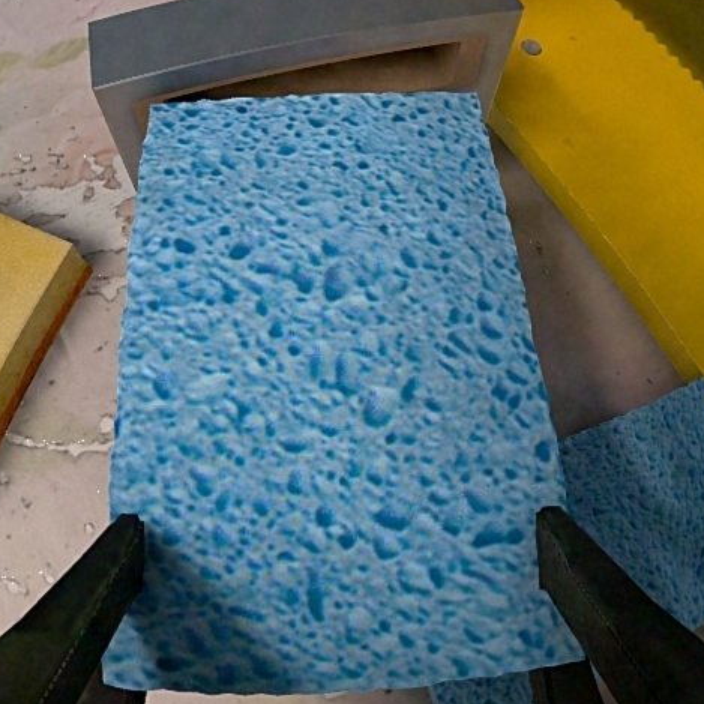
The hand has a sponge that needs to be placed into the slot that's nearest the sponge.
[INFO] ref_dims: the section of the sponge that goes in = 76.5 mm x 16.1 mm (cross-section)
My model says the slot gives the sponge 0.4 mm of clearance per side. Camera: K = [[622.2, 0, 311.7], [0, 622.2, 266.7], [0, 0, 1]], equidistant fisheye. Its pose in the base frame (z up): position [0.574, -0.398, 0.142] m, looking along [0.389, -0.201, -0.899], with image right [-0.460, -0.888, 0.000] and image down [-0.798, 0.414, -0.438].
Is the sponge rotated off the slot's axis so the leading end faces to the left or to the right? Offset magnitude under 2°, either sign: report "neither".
Right
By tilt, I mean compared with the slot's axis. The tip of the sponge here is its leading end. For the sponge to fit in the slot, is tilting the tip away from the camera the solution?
No
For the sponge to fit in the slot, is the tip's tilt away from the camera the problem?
Yes
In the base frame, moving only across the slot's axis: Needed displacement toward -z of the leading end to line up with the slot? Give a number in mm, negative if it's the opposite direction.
4
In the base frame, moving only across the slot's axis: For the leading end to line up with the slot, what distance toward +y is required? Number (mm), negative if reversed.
-4
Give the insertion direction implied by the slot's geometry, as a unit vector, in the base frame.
[0.98, -0.21, 0.00]
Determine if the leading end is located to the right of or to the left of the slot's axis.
Left
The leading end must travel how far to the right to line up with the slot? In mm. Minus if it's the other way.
4
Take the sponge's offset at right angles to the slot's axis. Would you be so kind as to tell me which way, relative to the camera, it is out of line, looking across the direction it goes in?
Toward the camera
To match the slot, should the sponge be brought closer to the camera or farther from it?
Farther
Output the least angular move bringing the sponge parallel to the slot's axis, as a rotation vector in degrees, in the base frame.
[-1, -4, 13]
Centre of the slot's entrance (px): (318, 87)
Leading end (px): (314, 116)
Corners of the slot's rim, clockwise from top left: (162, 99), (462, 40), (451, 84), (175, 141)
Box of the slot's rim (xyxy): [162, 40, 462, 141]
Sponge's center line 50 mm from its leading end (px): (325, 305)
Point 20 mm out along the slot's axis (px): (341, 147)
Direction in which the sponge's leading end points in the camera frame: [-0.04, -0.87, 0.50]
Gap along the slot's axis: 12 mm
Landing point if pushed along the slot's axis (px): (301, 81)
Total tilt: 14°
